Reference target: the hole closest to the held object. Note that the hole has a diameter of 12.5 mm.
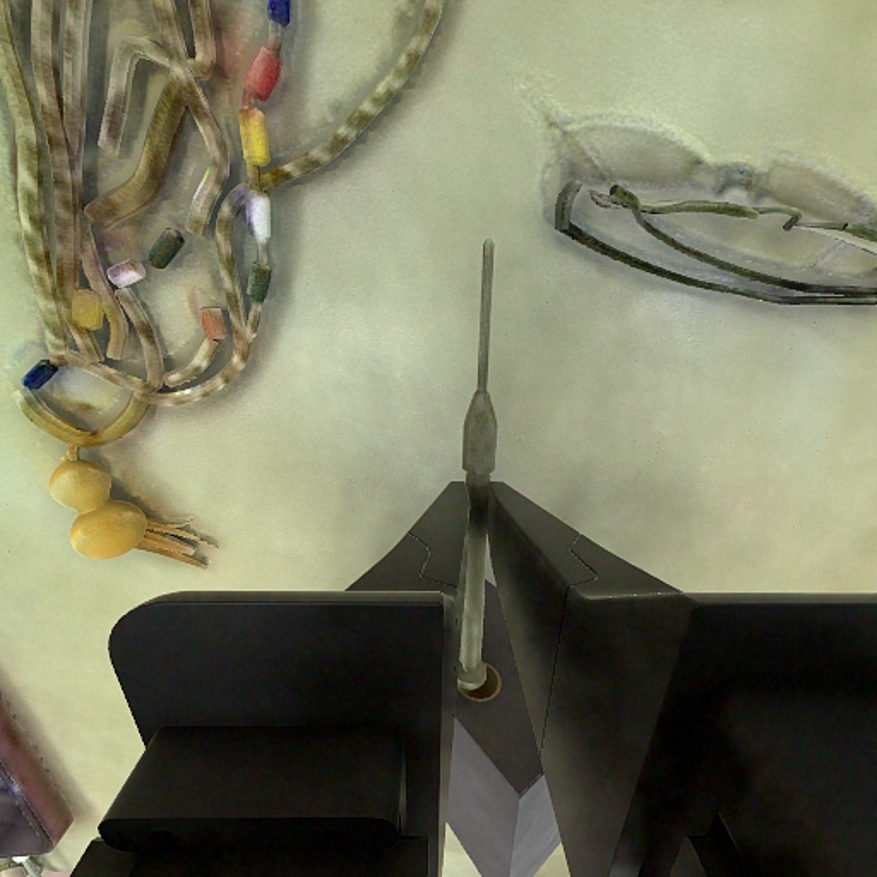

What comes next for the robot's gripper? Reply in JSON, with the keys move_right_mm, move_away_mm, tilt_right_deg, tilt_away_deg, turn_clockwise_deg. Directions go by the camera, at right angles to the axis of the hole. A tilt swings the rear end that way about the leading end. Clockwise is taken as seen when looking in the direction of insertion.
{"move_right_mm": 2.9, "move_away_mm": 1.6, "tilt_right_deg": 1, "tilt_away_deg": 0, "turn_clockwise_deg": 0}
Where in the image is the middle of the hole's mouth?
(478, 680)
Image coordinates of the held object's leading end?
(468, 678)
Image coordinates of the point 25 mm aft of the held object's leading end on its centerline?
(471, 612)
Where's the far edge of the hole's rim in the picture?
(478, 663)
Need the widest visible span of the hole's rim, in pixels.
41
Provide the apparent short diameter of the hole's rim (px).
35
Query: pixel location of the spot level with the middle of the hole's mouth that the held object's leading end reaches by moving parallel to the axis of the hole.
(468, 683)
